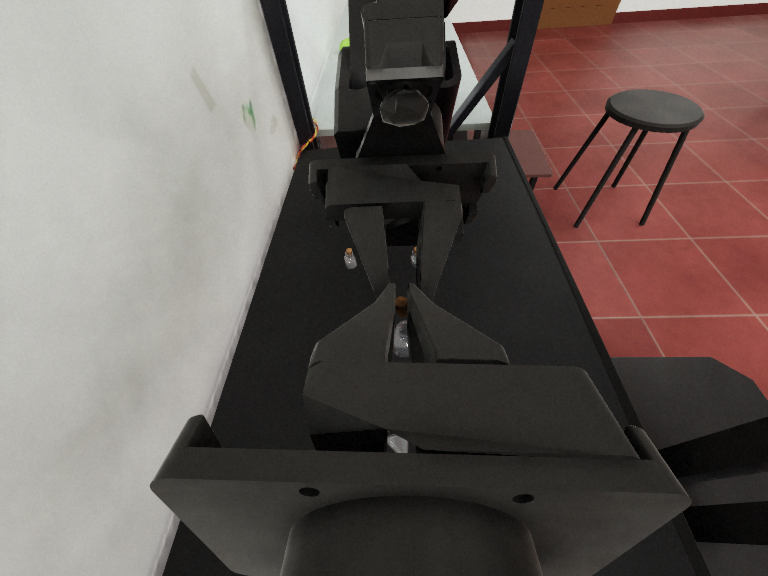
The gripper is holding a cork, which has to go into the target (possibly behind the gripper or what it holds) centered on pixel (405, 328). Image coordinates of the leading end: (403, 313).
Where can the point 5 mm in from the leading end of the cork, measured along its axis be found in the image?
(401, 307)
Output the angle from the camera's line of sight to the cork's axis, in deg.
40 degrees
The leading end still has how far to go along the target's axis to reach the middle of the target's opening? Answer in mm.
5.9 mm
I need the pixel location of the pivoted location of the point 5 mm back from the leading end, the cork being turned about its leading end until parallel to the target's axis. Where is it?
(403, 308)
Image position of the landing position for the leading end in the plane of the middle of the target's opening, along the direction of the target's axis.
(403, 319)
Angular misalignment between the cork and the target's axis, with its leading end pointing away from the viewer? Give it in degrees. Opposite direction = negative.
-6
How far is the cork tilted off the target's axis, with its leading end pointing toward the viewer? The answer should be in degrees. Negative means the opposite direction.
6
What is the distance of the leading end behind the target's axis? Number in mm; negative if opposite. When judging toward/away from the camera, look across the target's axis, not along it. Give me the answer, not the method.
5.2
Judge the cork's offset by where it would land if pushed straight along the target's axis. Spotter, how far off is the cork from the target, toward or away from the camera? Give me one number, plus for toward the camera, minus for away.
-5.2 mm
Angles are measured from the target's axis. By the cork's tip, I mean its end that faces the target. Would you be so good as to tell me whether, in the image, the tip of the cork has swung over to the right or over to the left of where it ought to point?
It has swung 8° over to the right.
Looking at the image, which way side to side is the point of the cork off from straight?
Right
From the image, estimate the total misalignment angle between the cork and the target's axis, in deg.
10 degrees
